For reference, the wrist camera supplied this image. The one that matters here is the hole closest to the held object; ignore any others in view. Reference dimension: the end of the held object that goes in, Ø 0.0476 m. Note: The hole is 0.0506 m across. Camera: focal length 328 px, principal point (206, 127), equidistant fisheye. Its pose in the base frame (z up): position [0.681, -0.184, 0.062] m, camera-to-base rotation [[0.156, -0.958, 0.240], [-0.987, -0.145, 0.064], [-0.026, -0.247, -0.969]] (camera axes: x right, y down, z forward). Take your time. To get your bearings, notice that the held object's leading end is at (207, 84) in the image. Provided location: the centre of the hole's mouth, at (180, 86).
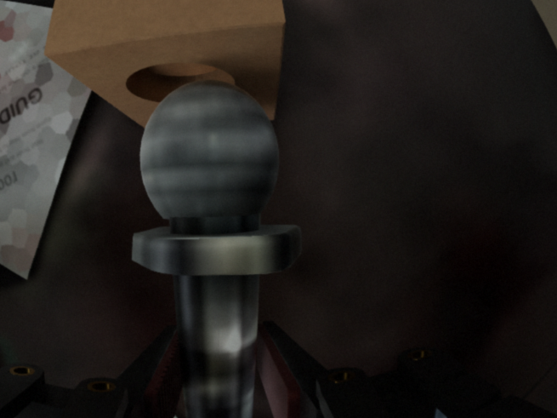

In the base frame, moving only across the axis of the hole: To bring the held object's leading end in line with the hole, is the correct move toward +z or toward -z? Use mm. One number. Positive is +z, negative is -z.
-15
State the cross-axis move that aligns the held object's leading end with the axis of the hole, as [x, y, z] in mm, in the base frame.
[-2.3, 12.6, -14.6]
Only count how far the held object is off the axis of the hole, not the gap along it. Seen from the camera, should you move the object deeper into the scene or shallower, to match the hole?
Deeper
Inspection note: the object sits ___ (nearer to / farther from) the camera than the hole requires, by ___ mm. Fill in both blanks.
Nearer to, 15 mm
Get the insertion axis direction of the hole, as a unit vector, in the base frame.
[0.98, 0.18, 0.00]
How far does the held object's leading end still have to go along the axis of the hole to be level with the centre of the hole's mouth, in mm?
5 mm
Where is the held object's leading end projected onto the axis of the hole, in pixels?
(180, 97)
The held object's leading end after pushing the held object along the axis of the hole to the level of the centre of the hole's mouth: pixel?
(207, 72)
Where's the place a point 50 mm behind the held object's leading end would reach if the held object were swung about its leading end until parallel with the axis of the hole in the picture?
(211, 207)
